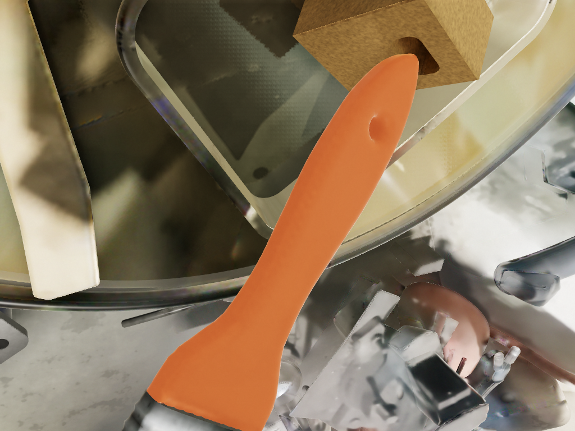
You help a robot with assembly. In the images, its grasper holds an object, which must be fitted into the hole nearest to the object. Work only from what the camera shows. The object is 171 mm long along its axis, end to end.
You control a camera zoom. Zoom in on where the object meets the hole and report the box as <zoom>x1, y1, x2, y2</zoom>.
<zoom>250, 0, 530, 280</zoom>
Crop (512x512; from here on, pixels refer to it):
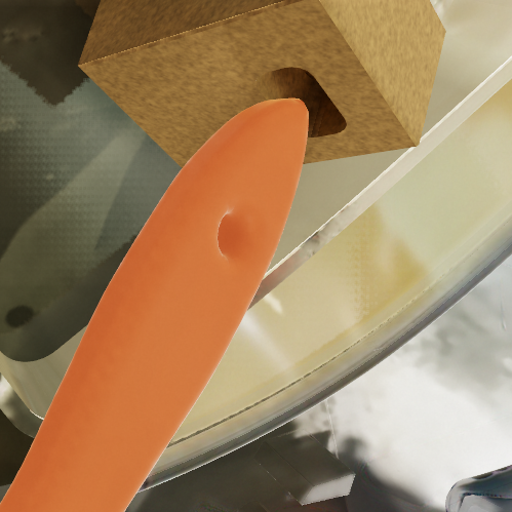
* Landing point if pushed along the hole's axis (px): (294, 90)
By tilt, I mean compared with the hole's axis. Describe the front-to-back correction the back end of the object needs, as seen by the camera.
Leaning away from the camera
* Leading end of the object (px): (290, 104)
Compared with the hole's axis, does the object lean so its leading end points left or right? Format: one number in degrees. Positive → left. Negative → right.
-12
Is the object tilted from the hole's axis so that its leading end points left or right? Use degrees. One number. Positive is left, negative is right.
-12
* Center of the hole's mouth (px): (301, 104)
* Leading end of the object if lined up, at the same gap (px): (297, 117)
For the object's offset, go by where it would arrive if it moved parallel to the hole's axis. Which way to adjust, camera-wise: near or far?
Far.
